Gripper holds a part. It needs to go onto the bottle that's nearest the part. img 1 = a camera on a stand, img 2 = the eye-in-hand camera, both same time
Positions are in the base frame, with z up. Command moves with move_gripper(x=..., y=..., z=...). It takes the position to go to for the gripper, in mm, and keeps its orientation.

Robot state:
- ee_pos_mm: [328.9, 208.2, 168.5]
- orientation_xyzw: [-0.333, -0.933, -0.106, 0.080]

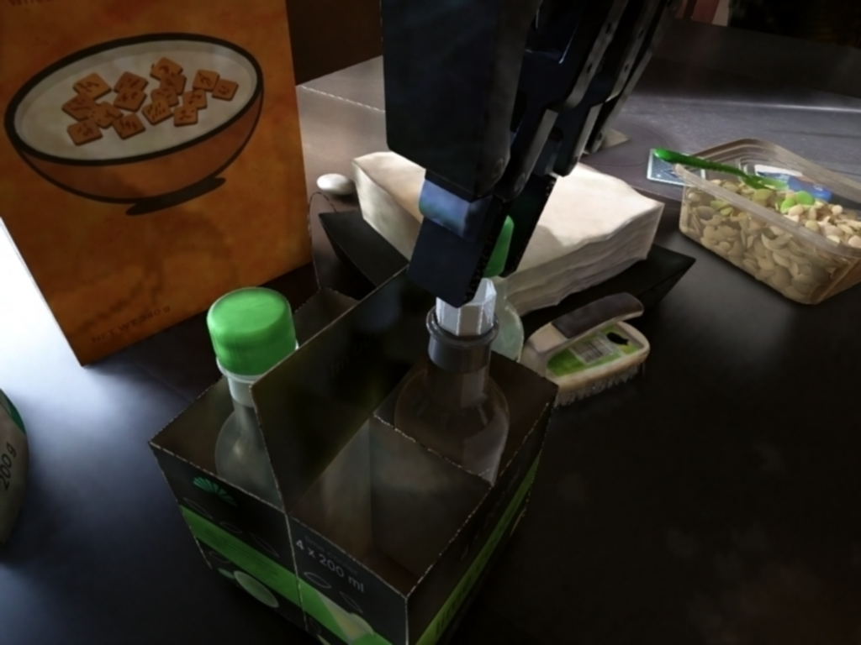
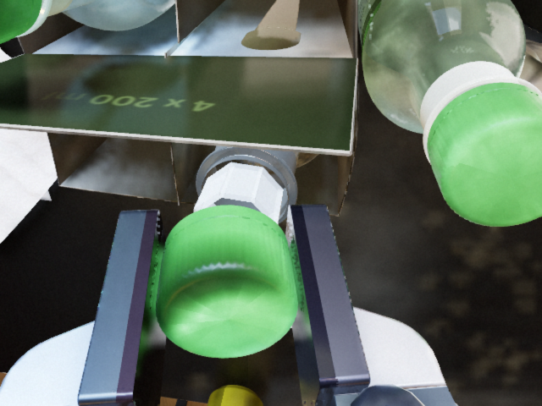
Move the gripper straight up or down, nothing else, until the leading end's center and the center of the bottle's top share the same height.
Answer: move_gripper(x=328.9, y=208.2, z=158.3)

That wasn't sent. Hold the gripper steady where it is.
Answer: move_gripper(x=328.9, y=208.2, z=168.5)

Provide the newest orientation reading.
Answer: [-0.333, -0.933, -0.106, 0.080]
